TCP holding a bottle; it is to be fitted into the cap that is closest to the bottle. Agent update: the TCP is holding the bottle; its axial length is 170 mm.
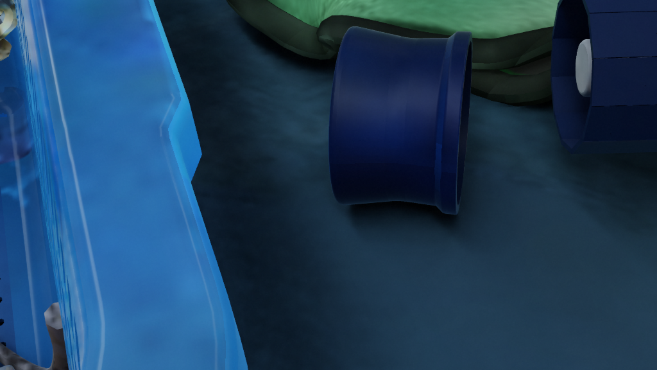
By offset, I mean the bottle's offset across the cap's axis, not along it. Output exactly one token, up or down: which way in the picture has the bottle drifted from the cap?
up

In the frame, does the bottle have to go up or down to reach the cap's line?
It has to go down in the frame.

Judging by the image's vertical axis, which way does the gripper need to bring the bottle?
Down

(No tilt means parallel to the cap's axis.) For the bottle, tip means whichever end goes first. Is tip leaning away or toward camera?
toward

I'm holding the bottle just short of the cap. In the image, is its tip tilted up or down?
Down

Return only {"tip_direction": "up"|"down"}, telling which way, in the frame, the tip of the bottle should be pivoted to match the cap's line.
{"tip_direction": "up"}

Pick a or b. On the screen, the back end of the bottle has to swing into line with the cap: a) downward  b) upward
a
